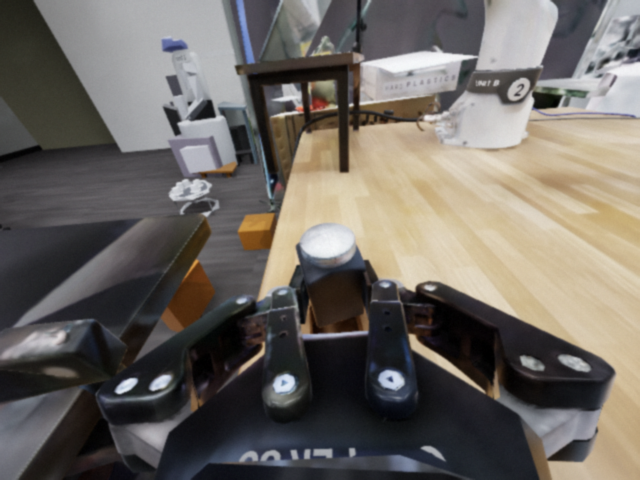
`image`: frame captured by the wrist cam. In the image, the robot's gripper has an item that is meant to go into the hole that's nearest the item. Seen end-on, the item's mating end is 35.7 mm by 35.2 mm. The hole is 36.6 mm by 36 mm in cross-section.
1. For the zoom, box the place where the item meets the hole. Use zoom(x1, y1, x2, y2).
zoom(250, 150, 480, 380)
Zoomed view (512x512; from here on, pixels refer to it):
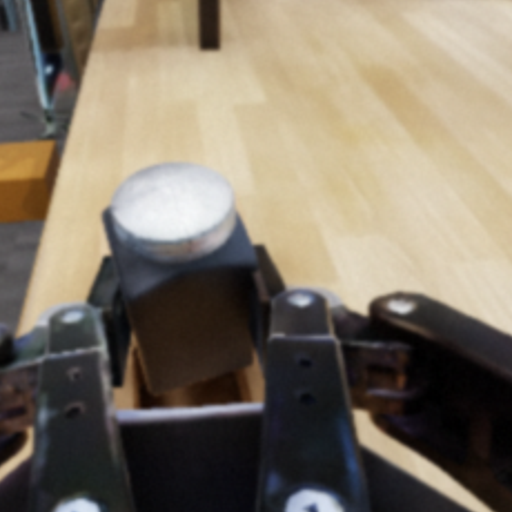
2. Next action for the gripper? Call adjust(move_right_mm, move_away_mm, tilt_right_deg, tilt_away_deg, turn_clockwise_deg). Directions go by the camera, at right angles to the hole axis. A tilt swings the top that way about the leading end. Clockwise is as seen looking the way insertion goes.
adjust(-0.3, -17.9, 0, 8, 11)
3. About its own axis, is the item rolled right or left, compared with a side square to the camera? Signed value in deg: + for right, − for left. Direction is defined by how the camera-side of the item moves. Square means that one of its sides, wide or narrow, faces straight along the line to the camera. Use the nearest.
13
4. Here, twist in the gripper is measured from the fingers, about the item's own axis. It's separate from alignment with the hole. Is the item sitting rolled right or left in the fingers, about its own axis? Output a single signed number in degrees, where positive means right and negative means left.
15
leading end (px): [187, 334]
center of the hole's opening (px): [190, 387]
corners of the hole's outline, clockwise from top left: [131, 347], [236, 335], [261, 435], [135, 450]
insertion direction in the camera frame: [0.09, 0.80, 0.60]
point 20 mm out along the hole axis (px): [187, 348]
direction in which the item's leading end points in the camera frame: [0.09, 0.71, 0.70]
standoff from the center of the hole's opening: 4 mm
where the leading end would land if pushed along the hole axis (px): [187, 341]
